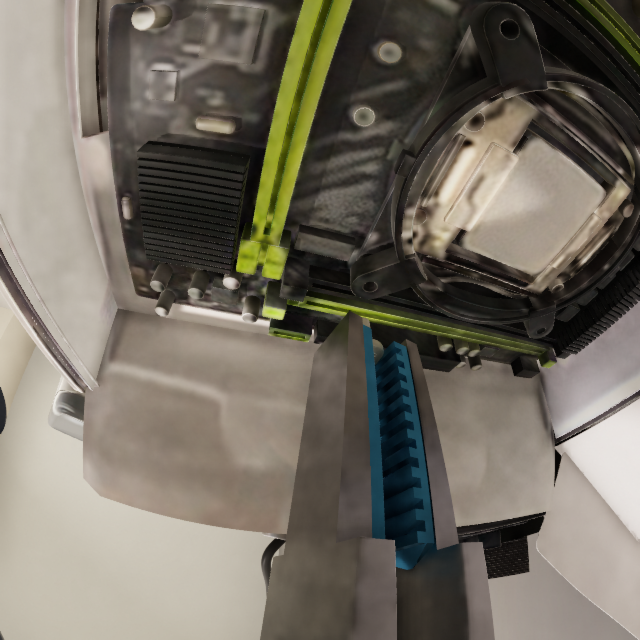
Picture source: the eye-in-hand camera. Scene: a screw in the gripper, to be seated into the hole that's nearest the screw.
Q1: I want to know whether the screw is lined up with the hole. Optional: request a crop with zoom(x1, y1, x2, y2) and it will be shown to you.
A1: zoom(320, 260, 420, 360)
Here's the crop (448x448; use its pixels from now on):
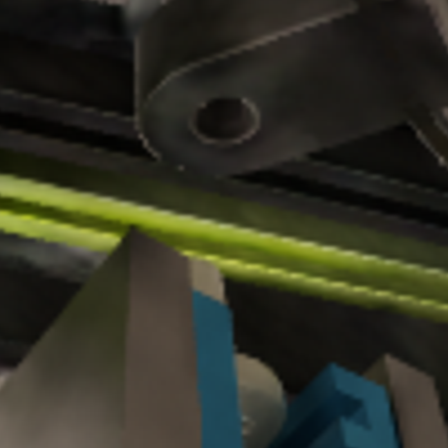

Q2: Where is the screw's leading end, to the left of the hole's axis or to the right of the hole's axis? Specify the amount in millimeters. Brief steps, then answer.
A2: Leading end at [189, 279], hole at [225, 121]
Gap along the axis ≈ 12.7 mm
Pushed straight in, it lands at [179, 129]
Its miss has a component of 46.2 px left
Scale that way ≈ 14.74 px/mm
Offset = 46.2 / 14.74 = 3.1 mm
So: left, 3.1 mm

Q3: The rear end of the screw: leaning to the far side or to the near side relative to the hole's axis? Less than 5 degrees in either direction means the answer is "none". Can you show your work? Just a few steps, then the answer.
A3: Leading end at [189, 279]
10 mm back along its center line: [206, 382]
If it were straight, that would be at [198, 415]
The difference has a component of 26.3 px to the near side
At about 9.25 px/mm, that's 26.3 / 9.25 = 2.8 mm
Its rear end leans asin(2.8 / 10) = 16° that way, so its leading end points to the far side
So: near side

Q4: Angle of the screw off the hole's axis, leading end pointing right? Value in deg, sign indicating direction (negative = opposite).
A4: -4
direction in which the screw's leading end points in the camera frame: [0.01, -0.58, 0.81]
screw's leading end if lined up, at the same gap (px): [239, 270]
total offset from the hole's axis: 3.2 mm
